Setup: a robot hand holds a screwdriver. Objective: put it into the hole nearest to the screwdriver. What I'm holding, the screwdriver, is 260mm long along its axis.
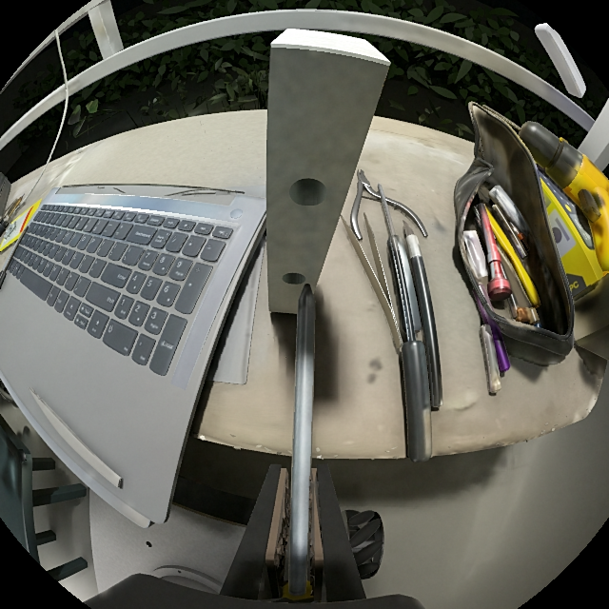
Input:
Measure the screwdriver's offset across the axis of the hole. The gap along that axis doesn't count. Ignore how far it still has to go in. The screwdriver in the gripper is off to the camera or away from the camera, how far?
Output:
Away from the camera, 2 mm.
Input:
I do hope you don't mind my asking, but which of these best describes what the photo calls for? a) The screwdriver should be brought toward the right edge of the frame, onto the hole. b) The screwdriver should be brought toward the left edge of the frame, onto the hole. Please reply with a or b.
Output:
b
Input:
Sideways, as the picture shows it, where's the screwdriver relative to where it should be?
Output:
Too far right
